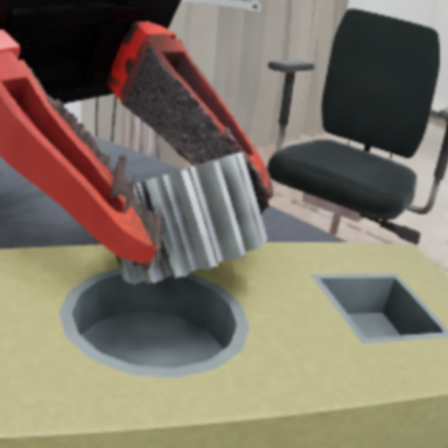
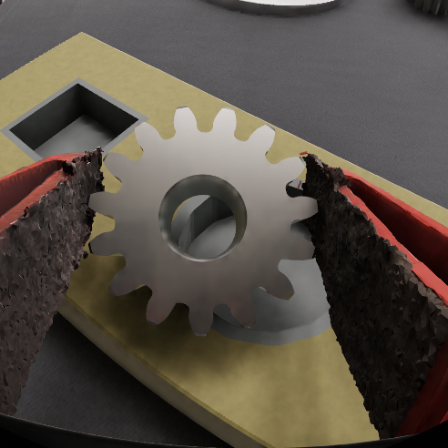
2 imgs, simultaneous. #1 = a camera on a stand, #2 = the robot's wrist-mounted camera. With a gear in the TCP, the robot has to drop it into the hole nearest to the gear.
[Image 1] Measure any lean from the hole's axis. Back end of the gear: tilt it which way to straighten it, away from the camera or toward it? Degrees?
Toward the camera, 18.8°
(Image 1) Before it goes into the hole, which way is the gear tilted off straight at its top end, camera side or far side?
Far side
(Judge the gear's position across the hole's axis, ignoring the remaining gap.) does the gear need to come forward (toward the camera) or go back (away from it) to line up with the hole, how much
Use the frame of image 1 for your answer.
forward, 13.2 mm
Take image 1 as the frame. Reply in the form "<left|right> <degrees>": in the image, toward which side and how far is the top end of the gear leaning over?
left 23.2
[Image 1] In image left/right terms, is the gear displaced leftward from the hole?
No
